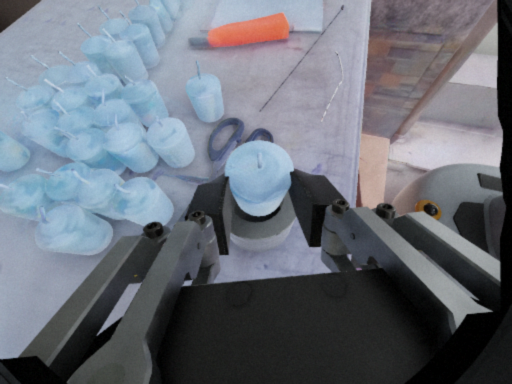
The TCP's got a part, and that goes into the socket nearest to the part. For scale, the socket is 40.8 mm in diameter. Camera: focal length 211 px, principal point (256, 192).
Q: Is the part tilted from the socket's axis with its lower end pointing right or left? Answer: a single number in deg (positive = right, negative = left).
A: -1
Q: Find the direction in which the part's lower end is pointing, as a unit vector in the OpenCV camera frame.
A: [0.01, 0.35, 0.94]
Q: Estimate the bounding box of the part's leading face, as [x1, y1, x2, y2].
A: [235, 173, 281, 216]
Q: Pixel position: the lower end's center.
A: (258, 194)
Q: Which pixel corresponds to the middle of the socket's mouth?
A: (256, 195)
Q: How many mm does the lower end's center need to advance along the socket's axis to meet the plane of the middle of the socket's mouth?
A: 3.6 mm
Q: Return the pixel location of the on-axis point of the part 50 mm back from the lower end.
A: (259, 160)
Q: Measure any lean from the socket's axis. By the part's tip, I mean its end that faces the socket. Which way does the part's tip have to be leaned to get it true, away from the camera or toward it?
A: Toward
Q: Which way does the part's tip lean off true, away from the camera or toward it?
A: Away
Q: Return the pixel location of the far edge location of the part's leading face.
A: (257, 173)
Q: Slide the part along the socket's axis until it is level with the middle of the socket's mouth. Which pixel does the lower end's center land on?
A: (258, 196)
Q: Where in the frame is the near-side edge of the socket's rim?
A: (257, 222)
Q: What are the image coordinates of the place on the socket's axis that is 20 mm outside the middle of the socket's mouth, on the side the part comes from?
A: (255, 183)
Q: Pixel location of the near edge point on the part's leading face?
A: (260, 216)
